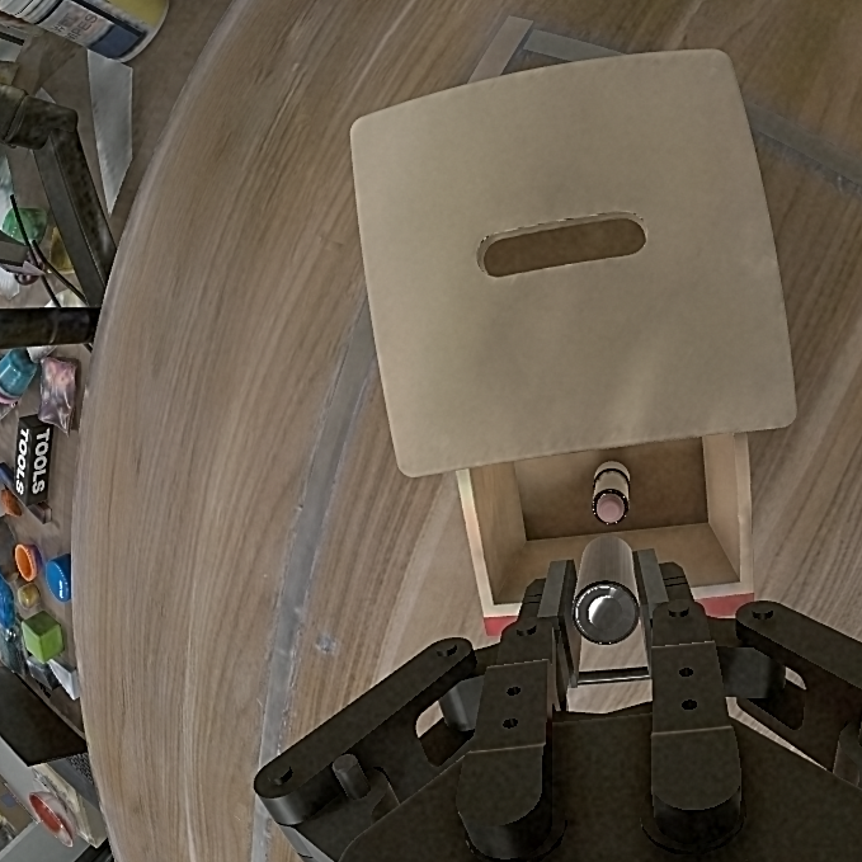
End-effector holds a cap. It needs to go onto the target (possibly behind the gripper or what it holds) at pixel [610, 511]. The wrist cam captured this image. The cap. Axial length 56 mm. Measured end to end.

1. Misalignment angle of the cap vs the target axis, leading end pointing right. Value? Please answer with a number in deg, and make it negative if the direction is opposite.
-1

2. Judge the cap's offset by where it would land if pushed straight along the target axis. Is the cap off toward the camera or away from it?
away

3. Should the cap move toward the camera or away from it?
toward

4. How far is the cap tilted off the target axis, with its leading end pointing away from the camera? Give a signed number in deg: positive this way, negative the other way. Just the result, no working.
5

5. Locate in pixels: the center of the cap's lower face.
(607, 560)

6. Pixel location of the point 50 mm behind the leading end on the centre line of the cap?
(606, 606)

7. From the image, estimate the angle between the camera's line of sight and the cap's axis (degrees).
15 degrees

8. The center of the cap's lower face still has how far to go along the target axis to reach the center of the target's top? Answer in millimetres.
Hard to tell from nearly end-on: probably 27 to 51 mm. A side view would settle it.

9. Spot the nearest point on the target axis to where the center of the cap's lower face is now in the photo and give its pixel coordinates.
(607, 535)

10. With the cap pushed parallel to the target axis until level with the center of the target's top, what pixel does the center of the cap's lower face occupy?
(610, 532)

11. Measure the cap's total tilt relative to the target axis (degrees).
5 degrees
